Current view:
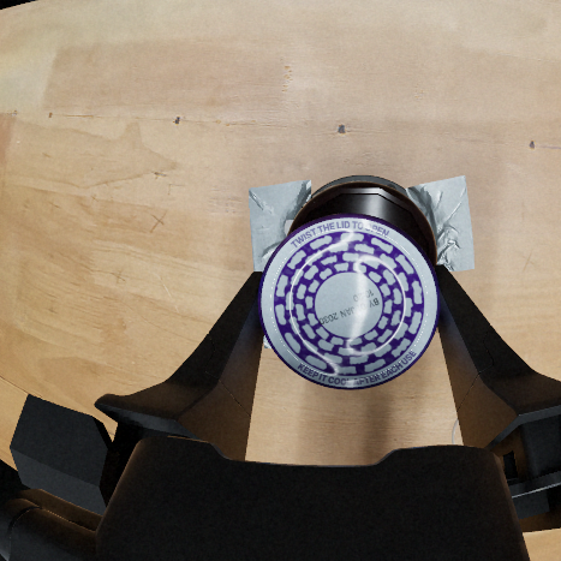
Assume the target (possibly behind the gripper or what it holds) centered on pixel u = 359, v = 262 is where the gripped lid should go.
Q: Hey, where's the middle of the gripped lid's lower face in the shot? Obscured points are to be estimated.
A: (349, 301)
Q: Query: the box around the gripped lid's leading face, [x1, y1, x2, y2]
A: [262, 213, 438, 383]
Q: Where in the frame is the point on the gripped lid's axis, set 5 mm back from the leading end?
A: (348, 303)
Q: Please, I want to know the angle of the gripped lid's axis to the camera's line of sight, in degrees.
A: 10°
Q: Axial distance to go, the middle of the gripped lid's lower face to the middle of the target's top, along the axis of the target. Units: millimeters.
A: Hard to tell when looking along the axis: about 1 to 17 mm. A look from the side would help.
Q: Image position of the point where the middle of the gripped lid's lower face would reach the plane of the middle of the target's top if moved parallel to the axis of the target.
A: (350, 298)
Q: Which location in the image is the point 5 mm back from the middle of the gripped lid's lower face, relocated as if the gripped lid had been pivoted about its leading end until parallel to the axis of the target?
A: (348, 304)
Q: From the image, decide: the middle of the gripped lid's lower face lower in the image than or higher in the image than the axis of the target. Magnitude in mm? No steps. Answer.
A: Lower, 14 mm
